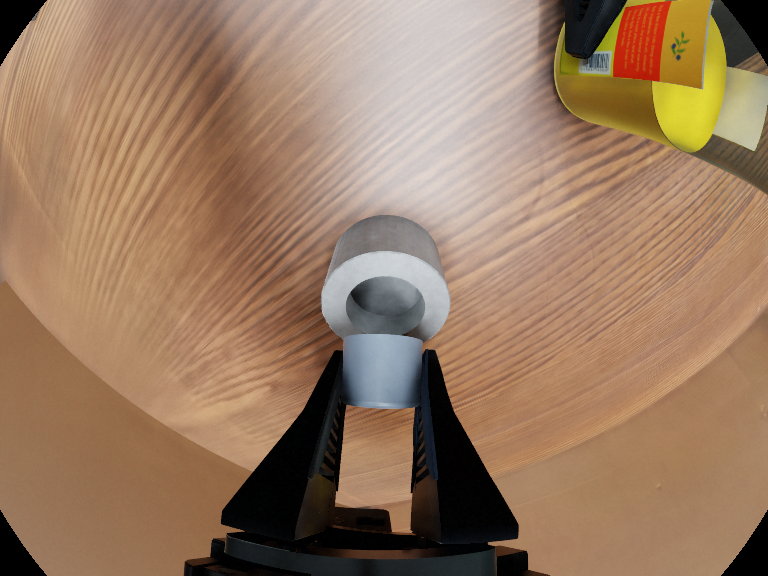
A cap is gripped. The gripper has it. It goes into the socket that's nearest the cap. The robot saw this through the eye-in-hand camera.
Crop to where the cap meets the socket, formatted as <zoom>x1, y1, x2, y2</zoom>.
<zoom>290, 210, 490, 410</zoom>
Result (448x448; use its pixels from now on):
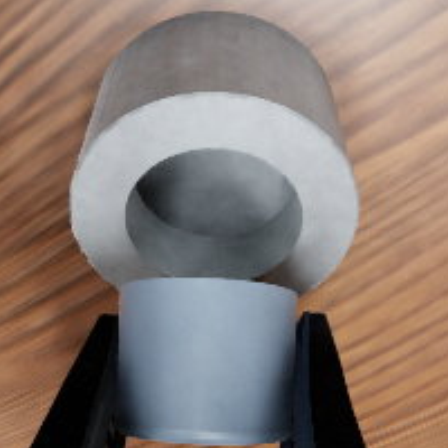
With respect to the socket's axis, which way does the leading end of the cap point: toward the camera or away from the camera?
Toward
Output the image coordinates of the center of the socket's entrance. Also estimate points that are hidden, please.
(213, 222)
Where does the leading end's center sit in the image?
(208, 293)
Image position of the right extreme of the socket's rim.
(302, 224)
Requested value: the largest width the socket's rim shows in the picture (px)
178 px
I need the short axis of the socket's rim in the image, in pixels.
136 px
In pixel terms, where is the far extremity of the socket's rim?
(212, 285)
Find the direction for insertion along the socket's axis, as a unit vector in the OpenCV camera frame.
[0.02, -0.59, 0.81]
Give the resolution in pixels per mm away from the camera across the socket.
3.7
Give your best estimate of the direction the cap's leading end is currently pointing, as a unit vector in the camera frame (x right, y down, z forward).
[0.04, -0.94, 0.32]
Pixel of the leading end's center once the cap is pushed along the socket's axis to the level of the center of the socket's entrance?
(210, 221)
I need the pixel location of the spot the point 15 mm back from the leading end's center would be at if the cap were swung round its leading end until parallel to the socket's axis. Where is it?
(207, 357)
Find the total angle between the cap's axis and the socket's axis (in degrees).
35°
